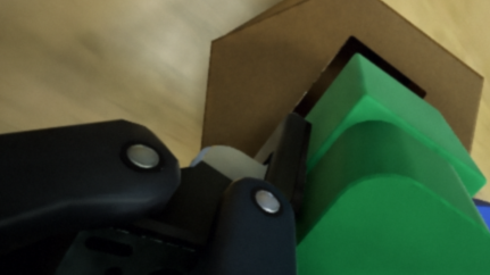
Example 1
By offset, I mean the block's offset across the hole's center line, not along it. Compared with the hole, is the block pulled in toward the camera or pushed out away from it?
Pushed out
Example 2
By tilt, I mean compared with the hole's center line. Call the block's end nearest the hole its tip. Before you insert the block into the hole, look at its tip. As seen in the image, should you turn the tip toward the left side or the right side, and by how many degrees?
The right side, 4 degrees
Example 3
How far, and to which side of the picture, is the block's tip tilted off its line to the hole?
4° to the left
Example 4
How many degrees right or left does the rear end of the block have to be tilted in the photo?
4° left.
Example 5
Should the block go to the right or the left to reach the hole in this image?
The left
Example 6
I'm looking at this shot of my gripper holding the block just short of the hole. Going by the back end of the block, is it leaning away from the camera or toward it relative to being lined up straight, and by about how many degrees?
Away from the camera, 9°
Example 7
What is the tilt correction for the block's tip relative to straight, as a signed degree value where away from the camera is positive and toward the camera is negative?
+9°
